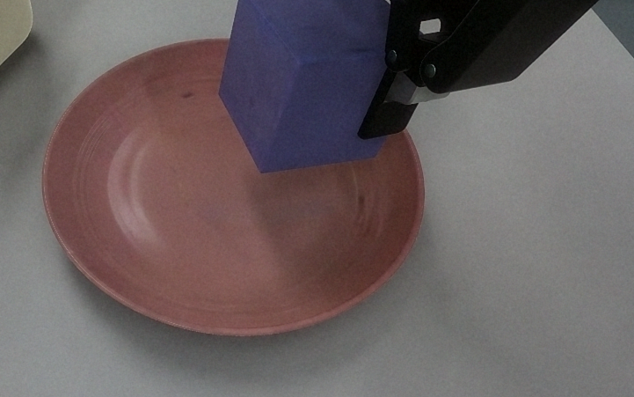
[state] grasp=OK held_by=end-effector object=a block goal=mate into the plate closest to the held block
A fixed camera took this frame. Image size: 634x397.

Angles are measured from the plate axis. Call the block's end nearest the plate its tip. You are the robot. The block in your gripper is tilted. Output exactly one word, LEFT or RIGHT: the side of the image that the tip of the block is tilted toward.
LEFT

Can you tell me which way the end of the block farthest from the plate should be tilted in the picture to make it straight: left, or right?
Left

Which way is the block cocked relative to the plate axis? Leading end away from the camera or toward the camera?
Toward

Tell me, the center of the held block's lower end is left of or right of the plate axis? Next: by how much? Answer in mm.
Right, 32.8 mm

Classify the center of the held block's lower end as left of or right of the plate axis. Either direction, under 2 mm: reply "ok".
Right
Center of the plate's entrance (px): (222, 151)
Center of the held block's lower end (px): (291, 124)
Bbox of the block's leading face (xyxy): [217, 82, 376, 175]
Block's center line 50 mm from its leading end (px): (323, 35)
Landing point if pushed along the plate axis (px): (285, 149)
